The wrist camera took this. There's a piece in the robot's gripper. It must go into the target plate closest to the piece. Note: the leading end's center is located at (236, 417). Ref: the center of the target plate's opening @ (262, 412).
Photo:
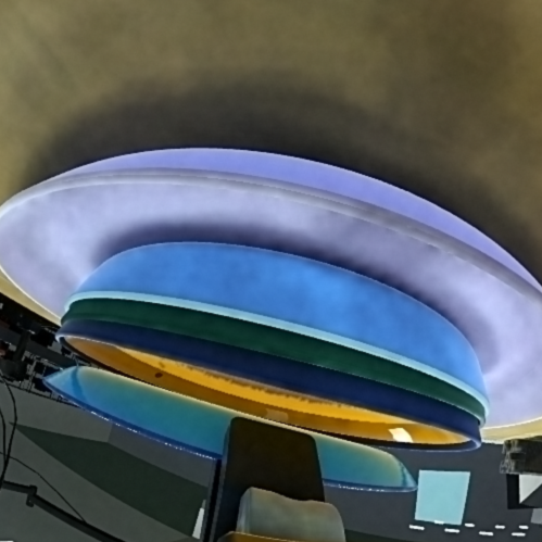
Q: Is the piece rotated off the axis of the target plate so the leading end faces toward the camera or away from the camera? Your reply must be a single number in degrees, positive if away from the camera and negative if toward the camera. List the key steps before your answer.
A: If it were straight, the piece would be seen about 89° from end-on
It's seen about 88° from end-on
Its rear end leans 89 - 88 = 1° toward the camera, so its leading end points away from the camera
Answer: 1
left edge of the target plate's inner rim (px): (86, 355)
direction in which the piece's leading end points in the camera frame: [0.27, -0.90, 0.34]
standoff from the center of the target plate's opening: 5.0 mm
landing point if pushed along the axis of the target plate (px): (239, 407)
